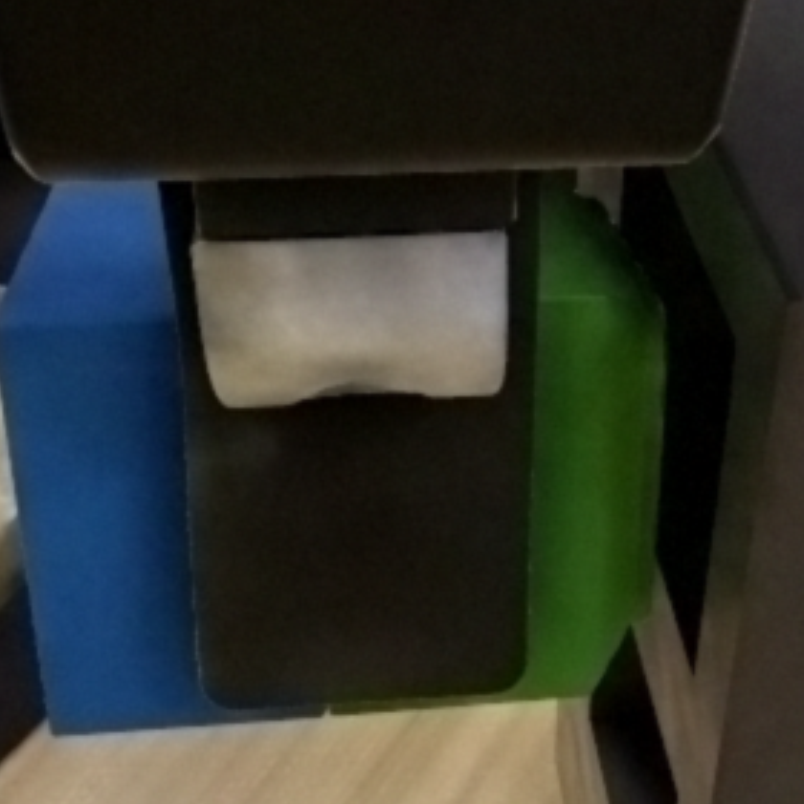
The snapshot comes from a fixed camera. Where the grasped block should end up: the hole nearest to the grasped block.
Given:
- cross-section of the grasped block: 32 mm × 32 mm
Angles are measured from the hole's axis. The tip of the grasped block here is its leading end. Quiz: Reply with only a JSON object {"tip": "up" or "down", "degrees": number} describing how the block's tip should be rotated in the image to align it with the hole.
{"tip": "up", "degrees": 2}
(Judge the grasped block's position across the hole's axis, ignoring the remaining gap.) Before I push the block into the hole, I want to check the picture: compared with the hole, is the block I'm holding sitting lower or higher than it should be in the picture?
lower
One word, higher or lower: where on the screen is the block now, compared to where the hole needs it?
lower
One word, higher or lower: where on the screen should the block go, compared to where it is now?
higher
